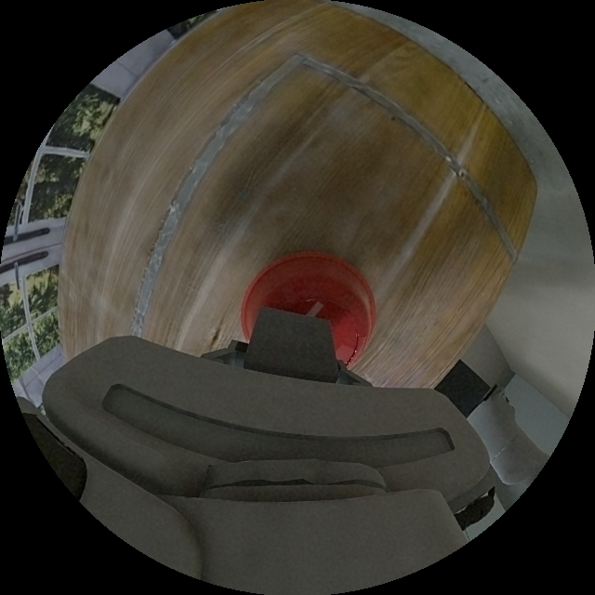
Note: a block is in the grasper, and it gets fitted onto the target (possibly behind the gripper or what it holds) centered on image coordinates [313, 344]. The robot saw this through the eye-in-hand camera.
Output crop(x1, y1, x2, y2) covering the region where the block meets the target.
crop(190, 250, 390, 450)
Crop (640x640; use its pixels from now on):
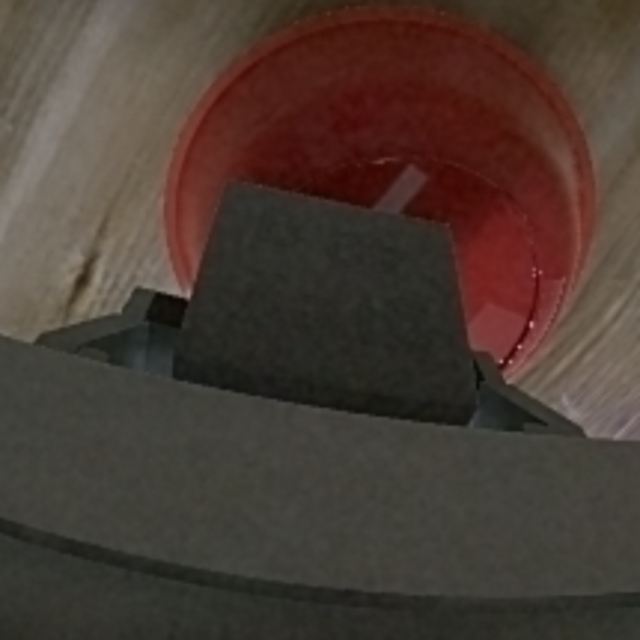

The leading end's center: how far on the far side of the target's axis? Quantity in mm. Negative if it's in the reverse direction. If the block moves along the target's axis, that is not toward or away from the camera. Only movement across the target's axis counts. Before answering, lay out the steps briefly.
Leading end at (316, 284), target at (395, 301)
Gap along the axis ≈ 23.0 mm
Pushed straight on, it lands at (318, 246)
Its miss has a component of 60.6 px closer to the camera
Scale that way ≈ 3.05 px/mm
Offset = 60.6 / 3.05 = 19.9 mm
Answer: -19.9

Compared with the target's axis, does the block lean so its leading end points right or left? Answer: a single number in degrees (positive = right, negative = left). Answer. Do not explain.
+3

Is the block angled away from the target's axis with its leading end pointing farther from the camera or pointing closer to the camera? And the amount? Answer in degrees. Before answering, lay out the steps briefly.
If it were straight, the block would be seen about 28° from end-on
It's seen about 43° from end-on
Its rear end leans 43 - 28 = 15° farther from the camera, so its leading end points closer to the camera
Answer: closer, 15°

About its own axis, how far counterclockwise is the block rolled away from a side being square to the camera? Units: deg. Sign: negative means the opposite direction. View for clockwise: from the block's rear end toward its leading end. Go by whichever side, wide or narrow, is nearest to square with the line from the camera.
-8

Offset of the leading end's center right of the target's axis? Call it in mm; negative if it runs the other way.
-21.4

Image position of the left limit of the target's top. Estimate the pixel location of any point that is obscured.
(278, 308)

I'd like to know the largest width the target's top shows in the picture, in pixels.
232 px

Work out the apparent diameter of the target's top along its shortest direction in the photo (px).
199 px

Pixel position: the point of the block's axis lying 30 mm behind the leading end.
(308, 376)

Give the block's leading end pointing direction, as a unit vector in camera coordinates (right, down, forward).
[0.02, -0.52, 0.85]

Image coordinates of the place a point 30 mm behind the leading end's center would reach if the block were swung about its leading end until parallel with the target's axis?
(312, 350)

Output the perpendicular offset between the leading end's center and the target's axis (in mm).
29.2 mm
